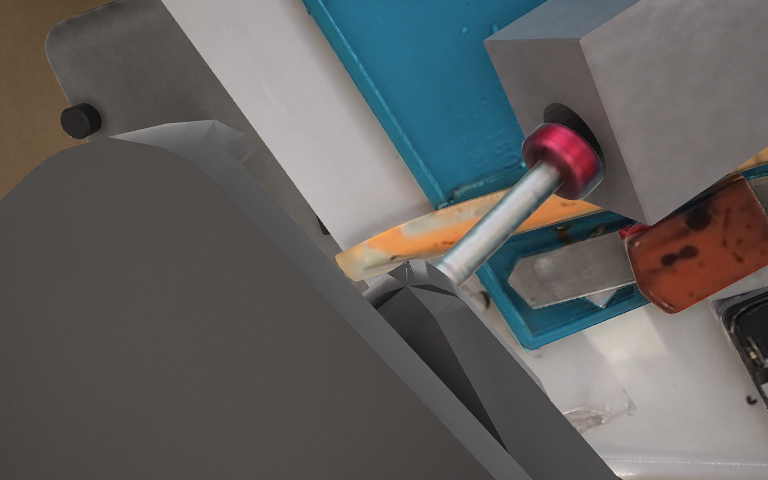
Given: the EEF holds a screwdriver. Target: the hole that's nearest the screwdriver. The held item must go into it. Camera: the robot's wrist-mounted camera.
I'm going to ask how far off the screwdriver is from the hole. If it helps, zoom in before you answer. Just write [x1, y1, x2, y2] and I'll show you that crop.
[360, 0, 730, 370]
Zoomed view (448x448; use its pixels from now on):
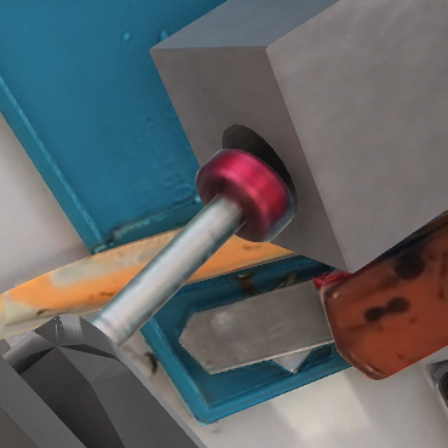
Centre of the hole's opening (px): (258, 173)
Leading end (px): (255, 184)
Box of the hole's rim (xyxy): [222, 123, 297, 222]
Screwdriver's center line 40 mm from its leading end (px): (116, 323)
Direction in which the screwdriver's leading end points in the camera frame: [0.71, -0.68, 0.19]
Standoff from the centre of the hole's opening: 3.6 mm
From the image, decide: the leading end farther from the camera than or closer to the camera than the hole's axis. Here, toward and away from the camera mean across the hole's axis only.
Closer
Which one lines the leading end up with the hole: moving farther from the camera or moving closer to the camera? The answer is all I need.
Farther
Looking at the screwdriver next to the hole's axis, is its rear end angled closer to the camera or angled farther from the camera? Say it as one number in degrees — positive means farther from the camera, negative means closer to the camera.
-5
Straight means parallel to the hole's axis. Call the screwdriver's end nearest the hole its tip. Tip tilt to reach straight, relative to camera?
5° toward the camera.
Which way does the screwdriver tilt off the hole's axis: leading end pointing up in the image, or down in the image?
Up
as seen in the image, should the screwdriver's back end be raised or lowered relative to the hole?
it should be raised.
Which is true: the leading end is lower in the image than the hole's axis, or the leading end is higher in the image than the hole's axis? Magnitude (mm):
Lower, 1.5 mm
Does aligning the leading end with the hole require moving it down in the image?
No
